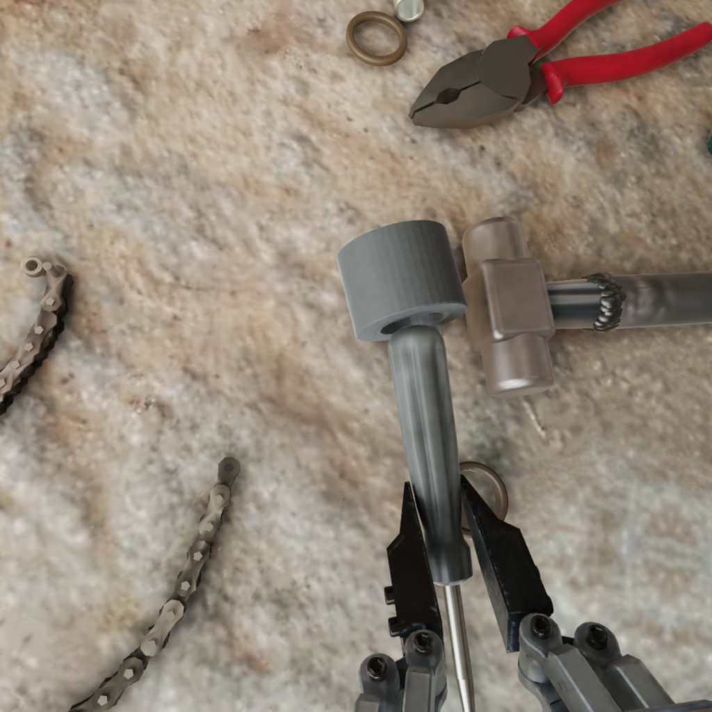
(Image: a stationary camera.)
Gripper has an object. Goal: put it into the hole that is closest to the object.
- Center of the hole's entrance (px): [411, 323]
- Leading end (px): [413, 327]
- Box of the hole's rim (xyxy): [380, 312, 443, 334]
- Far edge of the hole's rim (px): [413, 330]
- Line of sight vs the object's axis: 77°
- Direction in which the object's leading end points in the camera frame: [-0.12, -0.98, 0.18]
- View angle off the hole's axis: 78°
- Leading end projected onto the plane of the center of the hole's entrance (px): [411, 321]
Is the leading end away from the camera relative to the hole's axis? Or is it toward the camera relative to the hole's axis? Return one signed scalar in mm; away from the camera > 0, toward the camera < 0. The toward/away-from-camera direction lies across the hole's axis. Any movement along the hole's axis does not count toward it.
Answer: -4.7
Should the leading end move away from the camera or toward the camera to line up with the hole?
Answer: Away
